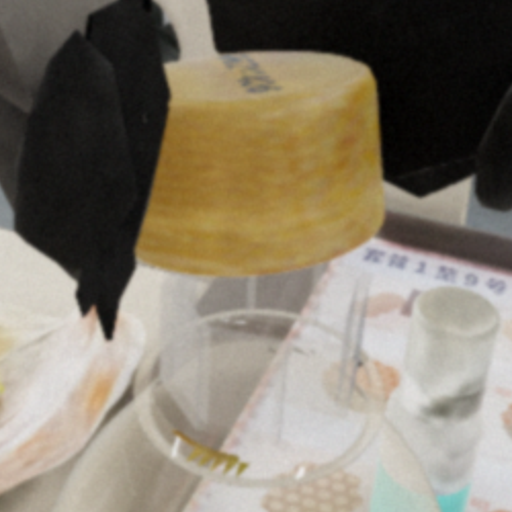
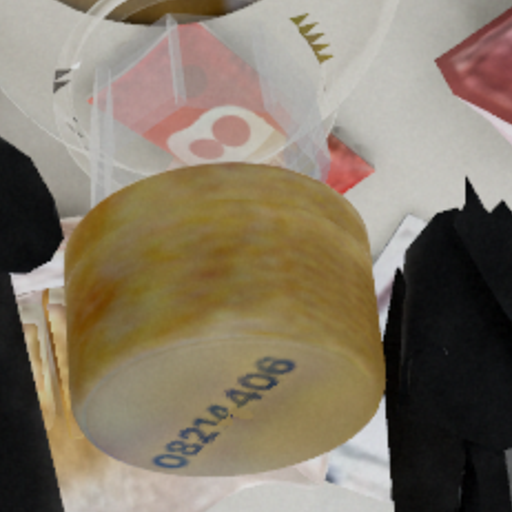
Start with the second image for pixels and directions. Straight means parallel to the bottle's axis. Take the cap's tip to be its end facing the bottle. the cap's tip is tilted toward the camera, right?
yes
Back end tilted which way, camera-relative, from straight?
Away from the camera.
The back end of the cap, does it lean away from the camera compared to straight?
Yes
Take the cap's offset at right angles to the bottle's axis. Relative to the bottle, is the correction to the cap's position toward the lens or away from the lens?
Toward the lens
